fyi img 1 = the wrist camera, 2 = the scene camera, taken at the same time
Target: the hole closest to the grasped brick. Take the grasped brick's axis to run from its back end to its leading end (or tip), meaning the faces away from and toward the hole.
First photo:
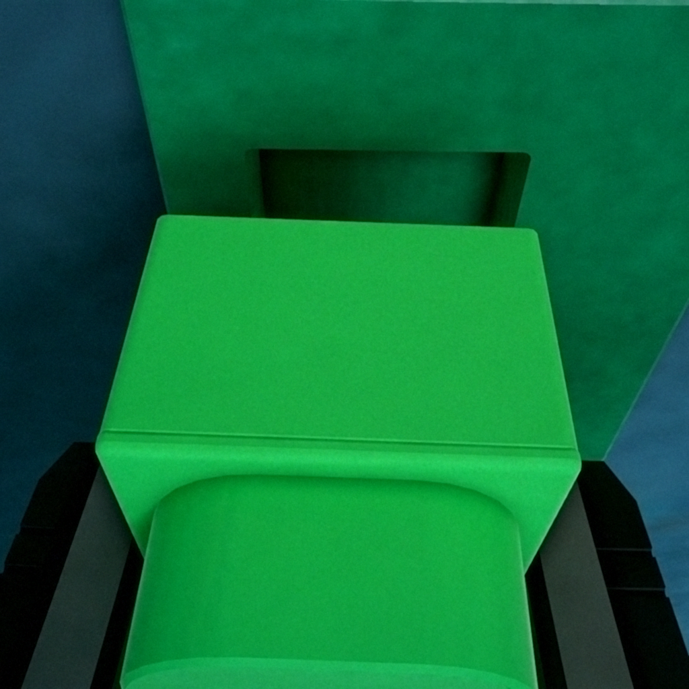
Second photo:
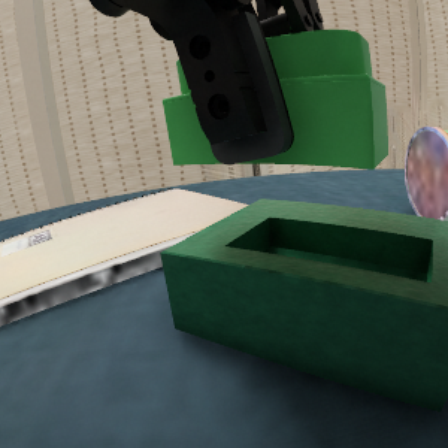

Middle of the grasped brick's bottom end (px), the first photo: (340, 427)
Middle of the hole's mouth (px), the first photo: (376, 328)
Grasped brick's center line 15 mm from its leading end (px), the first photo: (335, 550)
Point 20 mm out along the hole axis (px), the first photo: (378, 437)
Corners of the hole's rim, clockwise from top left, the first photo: (243, 148), (532, 152), (461, 443), (276, 440)
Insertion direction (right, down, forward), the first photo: [0.01, -0.78, 0.63]
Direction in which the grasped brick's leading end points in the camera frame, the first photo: [0.03, -0.78, 0.63]
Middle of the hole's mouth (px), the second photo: (335, 241)
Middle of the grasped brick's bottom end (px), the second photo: (281, 155)
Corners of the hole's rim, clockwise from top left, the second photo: (224, 246), (269, 217), (433, 239), (431, 283)
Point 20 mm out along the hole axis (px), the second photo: (335, 182)
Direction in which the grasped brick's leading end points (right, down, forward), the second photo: [0.15, 0.87, 0.47]
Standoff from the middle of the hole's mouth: 28.7 mm
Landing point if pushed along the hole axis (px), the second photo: (285, 240)
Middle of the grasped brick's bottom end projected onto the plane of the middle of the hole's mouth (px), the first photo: (342, 253)

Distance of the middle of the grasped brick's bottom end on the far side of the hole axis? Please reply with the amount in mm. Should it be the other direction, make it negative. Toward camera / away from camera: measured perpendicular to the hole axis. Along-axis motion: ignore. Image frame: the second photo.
+0.3

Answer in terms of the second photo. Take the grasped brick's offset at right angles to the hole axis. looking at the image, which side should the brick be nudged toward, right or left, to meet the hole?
right

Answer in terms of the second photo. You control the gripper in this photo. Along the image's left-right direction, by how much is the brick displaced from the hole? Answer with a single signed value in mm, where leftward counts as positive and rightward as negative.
+16.9 mm

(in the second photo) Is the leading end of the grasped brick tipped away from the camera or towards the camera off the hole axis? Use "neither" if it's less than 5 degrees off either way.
neither

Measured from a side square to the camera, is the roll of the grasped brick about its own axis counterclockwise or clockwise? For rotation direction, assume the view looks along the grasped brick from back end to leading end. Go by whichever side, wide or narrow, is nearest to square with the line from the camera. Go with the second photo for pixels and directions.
Clockwise

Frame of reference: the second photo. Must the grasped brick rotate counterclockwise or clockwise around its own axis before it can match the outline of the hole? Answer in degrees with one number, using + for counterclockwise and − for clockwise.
+1

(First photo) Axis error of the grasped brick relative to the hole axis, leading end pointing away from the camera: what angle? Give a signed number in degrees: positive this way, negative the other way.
0
